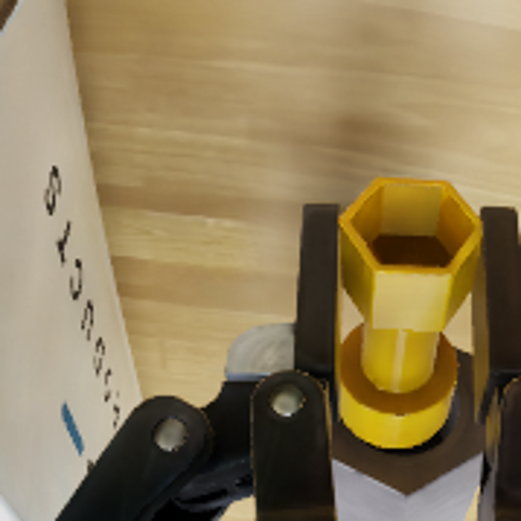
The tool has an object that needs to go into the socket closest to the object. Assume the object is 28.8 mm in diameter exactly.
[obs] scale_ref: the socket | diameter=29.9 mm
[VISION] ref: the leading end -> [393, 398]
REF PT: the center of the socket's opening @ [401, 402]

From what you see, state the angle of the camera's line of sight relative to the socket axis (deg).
28
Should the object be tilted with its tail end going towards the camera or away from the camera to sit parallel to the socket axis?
towards
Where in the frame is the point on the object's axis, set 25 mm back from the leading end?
[399, 343]
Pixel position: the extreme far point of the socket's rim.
[407, 353]
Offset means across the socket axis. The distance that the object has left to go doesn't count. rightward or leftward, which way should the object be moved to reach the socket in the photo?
rightward
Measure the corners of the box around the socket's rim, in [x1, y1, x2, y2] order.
[343, 353, 459, 455]
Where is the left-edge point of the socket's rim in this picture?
[344, 395]
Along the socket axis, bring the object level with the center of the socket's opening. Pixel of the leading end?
[393, 403]
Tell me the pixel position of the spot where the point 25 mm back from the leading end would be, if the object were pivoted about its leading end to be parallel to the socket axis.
[399, 346]
